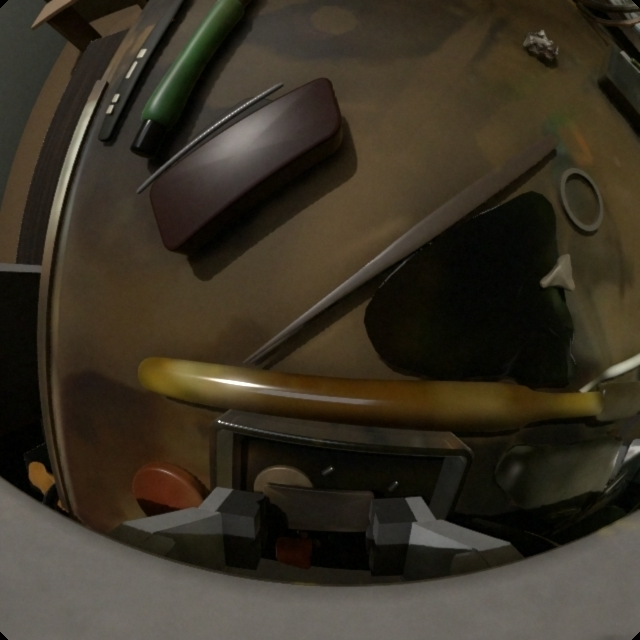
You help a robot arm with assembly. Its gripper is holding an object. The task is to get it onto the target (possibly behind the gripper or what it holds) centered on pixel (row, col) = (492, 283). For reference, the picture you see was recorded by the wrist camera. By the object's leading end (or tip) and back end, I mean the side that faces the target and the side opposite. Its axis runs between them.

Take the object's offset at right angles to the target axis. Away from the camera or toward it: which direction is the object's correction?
Away from the camera.
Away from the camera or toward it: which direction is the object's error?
Toward the camera.
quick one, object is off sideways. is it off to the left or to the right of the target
to the right
